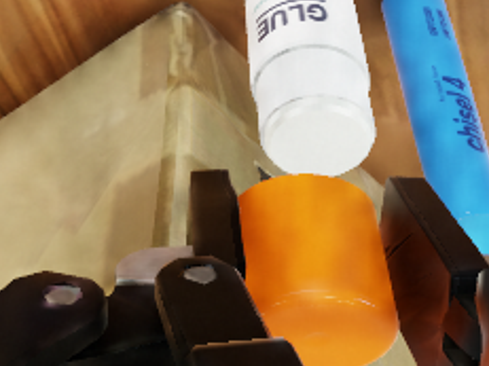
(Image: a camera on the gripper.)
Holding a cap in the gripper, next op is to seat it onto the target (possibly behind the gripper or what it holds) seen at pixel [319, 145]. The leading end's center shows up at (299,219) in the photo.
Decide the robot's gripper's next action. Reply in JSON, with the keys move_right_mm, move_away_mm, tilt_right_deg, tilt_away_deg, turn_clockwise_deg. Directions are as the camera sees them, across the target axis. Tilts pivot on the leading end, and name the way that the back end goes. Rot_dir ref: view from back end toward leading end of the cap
{"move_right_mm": 5.5, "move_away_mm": 10.4, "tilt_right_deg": -1, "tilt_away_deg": -3, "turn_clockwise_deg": 0}

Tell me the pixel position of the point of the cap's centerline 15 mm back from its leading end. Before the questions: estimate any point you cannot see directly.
(307,288)

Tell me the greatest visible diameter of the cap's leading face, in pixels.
150

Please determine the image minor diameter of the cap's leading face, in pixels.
89

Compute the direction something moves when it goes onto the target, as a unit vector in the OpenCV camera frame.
[0.03, -0.70, 0.72]

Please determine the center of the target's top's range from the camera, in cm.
19.9 cm

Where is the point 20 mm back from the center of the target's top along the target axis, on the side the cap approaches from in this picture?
(328,217)

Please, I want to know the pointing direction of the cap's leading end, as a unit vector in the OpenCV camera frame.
[0.01, -0.73, 0.68]

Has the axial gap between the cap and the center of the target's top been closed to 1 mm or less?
no

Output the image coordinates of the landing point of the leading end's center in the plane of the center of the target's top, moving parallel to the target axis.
(289,114)

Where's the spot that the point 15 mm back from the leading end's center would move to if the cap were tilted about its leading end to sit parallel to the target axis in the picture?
(306,286)
